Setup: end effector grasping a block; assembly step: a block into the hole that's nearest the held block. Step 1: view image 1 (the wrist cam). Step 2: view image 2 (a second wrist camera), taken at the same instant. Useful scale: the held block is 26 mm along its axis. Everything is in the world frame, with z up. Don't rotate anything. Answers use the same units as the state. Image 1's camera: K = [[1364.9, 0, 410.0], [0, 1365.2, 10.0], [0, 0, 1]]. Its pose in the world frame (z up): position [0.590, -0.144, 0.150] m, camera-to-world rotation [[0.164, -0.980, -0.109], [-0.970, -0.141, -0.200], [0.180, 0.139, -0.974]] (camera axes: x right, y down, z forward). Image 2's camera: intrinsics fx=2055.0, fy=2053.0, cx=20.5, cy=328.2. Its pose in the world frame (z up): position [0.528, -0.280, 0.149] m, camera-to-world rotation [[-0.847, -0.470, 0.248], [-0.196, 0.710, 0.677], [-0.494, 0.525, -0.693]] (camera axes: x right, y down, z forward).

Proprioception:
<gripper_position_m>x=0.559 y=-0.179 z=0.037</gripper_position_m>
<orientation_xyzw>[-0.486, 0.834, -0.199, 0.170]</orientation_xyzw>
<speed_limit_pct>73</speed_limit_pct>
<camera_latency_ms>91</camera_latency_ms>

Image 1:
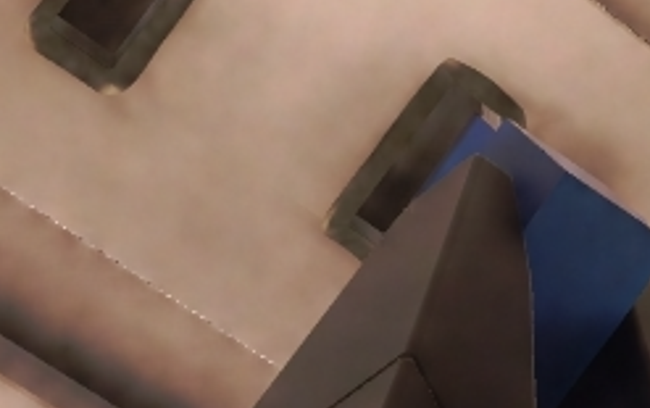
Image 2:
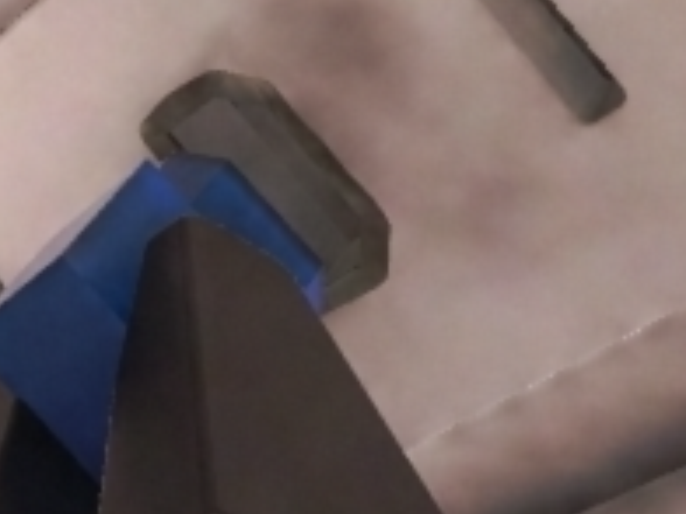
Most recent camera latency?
91 ms

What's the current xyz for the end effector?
x=0.559 y=-0.179 z=0.037

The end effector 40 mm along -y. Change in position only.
x=0.000 y=-0.040 z=0.000

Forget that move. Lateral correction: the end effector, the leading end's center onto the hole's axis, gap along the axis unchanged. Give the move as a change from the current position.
x=0.001 y=0.000 z=0.000
